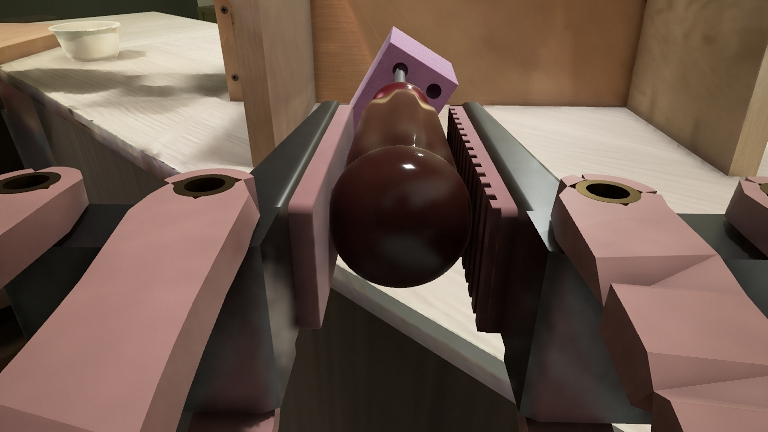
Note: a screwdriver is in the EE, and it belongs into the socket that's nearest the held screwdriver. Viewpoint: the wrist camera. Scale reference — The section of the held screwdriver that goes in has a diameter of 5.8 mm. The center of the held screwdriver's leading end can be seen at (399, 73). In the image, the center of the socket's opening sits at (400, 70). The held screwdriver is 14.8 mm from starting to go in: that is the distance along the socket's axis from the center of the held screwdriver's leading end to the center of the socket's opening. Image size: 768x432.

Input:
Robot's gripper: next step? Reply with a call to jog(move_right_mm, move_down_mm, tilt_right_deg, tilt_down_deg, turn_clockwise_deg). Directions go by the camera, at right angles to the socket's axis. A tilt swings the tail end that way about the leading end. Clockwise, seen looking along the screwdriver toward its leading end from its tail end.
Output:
jog(0.2, 1.9, -1, 6, 0)
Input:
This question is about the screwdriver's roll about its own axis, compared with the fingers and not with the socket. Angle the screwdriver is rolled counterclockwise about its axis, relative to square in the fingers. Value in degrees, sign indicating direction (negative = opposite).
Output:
-22
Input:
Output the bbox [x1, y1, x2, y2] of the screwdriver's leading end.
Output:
[393, 67, 405, 79]
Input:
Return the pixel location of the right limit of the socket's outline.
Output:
(408, 70)
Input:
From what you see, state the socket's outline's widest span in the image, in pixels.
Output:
16
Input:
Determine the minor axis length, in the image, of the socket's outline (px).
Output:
16
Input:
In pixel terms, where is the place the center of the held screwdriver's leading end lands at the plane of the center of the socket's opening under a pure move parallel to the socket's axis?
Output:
(399, 67)
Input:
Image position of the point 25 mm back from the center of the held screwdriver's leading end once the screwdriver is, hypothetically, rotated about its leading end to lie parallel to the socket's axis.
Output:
(398, 85)
